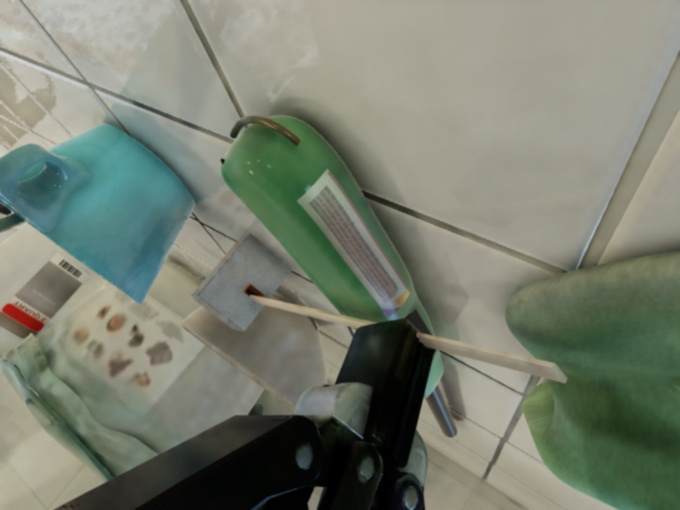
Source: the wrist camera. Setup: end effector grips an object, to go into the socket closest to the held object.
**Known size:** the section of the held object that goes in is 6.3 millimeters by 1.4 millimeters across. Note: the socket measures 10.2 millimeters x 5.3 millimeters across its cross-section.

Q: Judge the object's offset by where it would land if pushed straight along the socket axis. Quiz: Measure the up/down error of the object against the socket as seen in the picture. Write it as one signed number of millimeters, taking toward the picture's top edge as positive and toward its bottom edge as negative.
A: -2.9 mm
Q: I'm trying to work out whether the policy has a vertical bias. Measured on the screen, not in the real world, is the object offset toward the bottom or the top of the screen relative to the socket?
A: Bottom
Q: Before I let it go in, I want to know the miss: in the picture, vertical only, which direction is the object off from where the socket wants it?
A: Down
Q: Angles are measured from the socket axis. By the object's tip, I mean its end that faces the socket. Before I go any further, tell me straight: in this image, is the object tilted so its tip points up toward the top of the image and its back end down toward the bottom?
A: Yes
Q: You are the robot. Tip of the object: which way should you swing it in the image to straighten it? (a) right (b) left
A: a
